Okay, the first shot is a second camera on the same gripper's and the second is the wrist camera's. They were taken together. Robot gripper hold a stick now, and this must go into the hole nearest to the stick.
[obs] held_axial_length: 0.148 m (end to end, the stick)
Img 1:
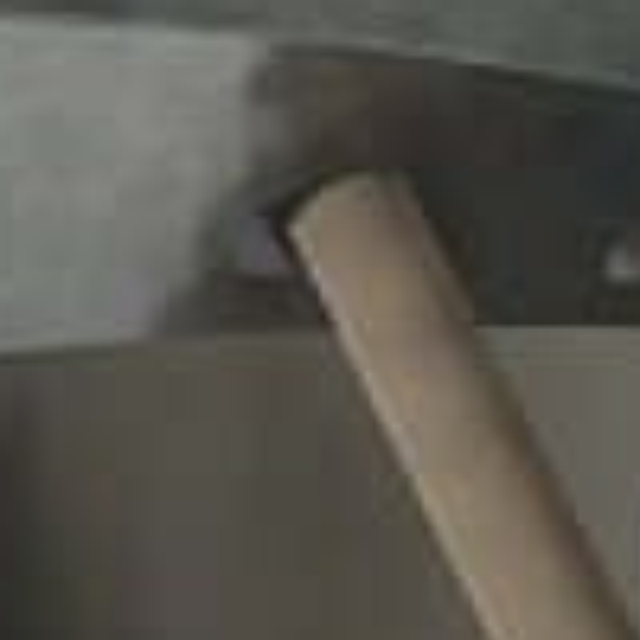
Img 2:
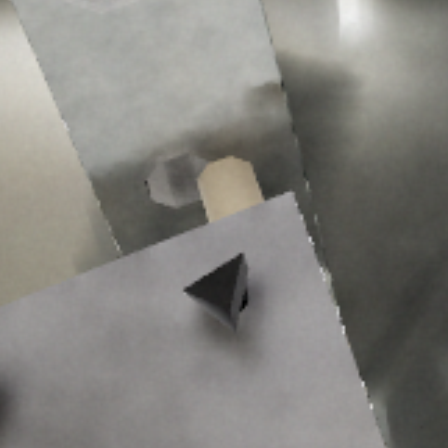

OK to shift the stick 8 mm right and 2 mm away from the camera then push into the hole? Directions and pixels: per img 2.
Not yet. That move goes the wrong way. Move the stick 8 mm left and 2 mm away from the camera. Then push it straight in.
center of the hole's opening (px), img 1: (300, 229)
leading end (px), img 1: (349, 212)
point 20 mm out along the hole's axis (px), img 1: (385, 402)
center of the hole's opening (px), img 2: (181, 181)
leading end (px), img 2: (226, 179)
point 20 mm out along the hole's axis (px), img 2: (202, 258)
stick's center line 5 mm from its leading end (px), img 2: (232, 198)
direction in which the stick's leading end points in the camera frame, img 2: [-0.20, -0.75, 0.63]
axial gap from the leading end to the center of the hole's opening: 5 mm
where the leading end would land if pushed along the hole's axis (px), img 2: (220, 160)
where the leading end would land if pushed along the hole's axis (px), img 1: (327, 169)
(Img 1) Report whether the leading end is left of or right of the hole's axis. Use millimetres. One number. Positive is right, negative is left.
4
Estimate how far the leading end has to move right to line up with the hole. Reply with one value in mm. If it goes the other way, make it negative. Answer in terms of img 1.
-4
